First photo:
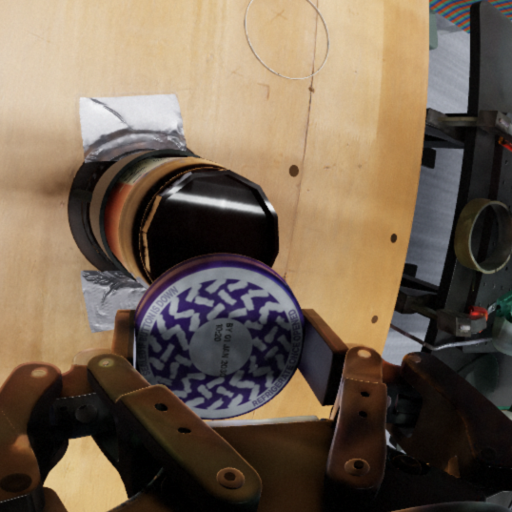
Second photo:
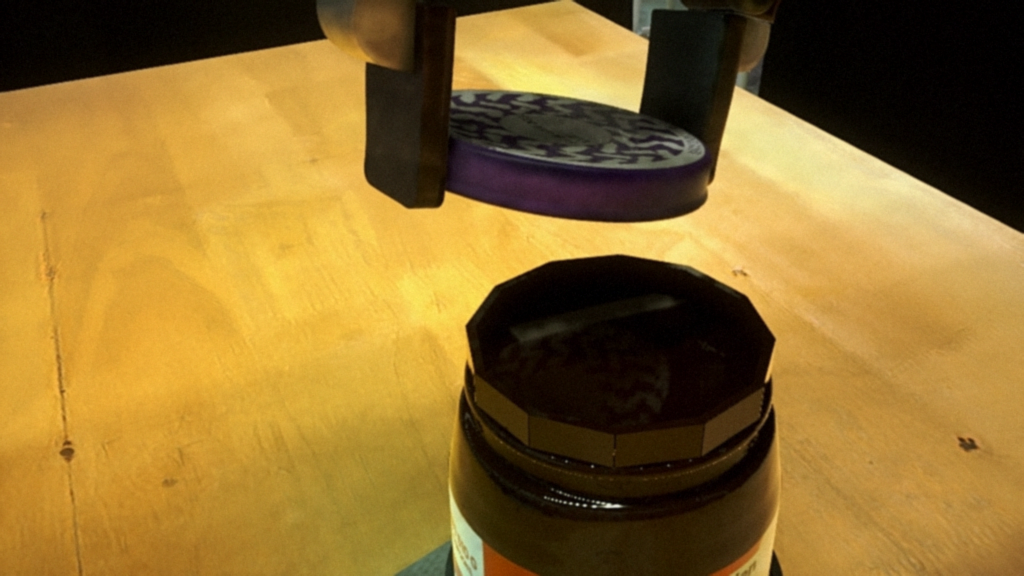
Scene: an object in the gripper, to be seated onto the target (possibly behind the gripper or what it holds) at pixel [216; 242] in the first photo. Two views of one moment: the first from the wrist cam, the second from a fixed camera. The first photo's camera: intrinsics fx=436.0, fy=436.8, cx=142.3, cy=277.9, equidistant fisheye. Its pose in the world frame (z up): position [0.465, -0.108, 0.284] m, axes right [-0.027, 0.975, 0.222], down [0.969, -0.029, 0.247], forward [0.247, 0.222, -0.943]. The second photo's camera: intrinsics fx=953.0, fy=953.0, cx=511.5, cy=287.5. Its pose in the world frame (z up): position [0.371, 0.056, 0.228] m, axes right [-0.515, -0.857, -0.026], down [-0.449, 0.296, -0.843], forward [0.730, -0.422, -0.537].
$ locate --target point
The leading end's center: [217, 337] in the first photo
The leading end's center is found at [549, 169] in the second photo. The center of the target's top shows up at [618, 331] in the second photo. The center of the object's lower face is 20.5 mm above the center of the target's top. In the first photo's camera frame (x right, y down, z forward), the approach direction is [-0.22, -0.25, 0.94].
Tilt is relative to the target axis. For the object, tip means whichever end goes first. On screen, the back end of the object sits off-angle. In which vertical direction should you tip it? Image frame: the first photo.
Up
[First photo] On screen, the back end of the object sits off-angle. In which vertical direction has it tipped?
Down
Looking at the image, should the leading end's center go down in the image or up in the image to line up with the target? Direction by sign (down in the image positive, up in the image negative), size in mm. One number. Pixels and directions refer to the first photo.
-33.1
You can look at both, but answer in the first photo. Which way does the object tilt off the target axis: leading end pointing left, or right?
right
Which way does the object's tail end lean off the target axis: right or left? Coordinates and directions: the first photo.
left
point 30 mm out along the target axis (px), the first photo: [249, 257]
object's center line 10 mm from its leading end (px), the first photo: [221, 349]
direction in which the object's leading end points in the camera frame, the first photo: [0.01, -0.31, 0.95]
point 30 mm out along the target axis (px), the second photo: [624, 195]
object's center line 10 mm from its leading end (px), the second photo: [557, 123]
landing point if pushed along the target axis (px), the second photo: [550, 252]
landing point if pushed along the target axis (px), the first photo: [199, 319]
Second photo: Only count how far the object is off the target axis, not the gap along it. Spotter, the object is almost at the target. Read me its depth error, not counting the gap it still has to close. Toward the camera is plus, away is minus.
-30.4 mm
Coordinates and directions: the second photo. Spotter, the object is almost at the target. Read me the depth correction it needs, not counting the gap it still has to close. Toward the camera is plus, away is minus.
+30.4 mm
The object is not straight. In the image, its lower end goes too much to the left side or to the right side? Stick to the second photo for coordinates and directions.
left
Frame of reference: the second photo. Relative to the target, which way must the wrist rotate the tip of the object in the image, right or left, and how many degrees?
Right, 8.7 degrees
